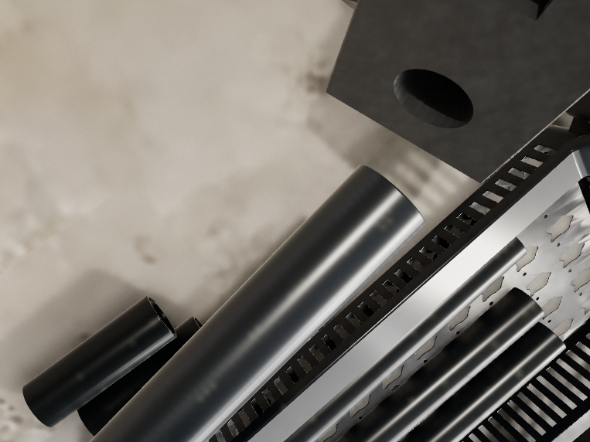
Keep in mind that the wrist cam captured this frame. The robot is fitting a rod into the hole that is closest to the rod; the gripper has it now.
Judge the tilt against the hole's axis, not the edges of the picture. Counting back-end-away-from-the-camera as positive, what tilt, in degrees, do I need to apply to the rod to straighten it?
-15 degrees
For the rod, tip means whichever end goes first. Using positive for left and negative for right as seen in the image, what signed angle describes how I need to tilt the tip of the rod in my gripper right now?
12°
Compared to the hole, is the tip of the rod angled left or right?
Right.
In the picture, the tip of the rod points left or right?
right
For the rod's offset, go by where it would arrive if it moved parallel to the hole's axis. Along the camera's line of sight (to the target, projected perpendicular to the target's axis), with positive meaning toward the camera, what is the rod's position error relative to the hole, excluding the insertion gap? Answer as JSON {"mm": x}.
{"mm": 11.5}
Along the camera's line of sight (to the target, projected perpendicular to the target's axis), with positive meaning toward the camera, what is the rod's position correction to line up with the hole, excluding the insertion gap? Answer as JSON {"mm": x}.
{"mm": -11.5}
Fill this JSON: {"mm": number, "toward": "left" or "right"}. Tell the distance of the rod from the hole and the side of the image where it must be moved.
{"mm": 3.7, "toward": "left"}
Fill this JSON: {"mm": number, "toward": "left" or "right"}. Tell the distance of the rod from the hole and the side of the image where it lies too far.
{"mm": 3.7, "toward": "right"}
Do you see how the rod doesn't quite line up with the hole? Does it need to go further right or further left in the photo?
It needs to go further left.
